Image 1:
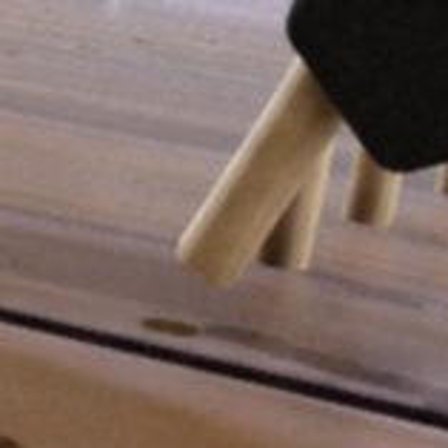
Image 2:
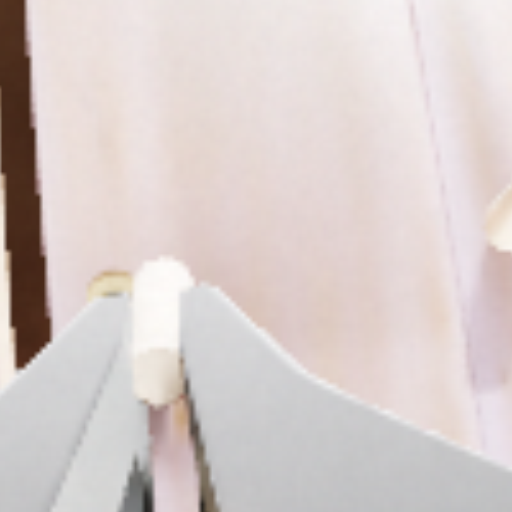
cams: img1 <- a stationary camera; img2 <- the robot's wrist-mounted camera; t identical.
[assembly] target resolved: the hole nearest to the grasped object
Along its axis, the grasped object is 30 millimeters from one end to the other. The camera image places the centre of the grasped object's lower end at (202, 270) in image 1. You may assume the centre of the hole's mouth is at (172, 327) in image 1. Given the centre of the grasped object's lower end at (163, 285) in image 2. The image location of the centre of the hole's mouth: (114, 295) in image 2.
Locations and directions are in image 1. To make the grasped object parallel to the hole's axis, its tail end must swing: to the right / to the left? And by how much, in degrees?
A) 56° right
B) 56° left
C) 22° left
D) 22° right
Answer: C
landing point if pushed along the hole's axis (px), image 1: (192, 319)
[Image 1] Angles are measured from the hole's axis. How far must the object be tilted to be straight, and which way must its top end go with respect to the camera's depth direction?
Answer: 10 degrees, top end away from the camera
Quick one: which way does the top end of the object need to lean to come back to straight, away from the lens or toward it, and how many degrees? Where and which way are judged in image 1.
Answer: Away from the lens, 10°
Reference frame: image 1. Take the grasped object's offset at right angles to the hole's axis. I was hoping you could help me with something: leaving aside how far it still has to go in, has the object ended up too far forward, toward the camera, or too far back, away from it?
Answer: back
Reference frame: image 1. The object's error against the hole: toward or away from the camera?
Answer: Away
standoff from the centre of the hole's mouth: 4 mm
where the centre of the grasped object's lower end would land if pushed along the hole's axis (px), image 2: (163, 292)
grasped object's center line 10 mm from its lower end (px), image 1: (270, 167)
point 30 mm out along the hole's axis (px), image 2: (106, 231)
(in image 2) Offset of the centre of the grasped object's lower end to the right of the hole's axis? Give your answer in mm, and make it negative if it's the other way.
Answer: 5
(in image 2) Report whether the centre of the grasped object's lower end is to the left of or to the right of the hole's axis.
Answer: right
